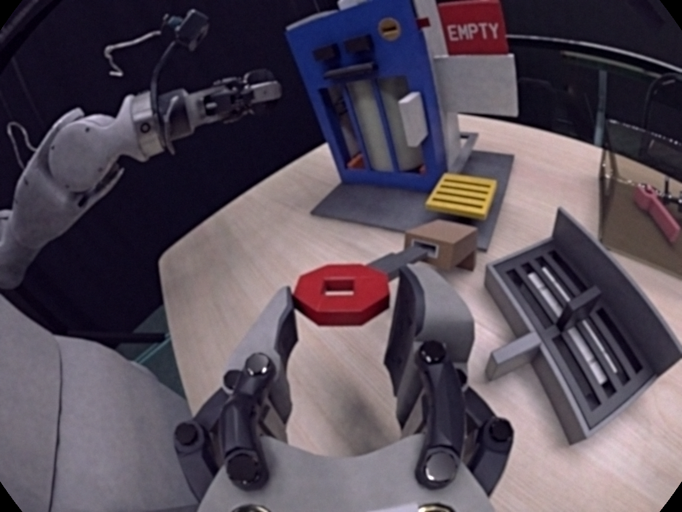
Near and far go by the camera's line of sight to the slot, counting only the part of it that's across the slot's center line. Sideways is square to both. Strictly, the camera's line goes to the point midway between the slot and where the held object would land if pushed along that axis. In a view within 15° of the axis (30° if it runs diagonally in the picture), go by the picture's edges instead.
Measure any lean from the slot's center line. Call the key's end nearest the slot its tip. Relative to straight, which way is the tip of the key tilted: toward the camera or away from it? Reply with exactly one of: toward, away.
toward
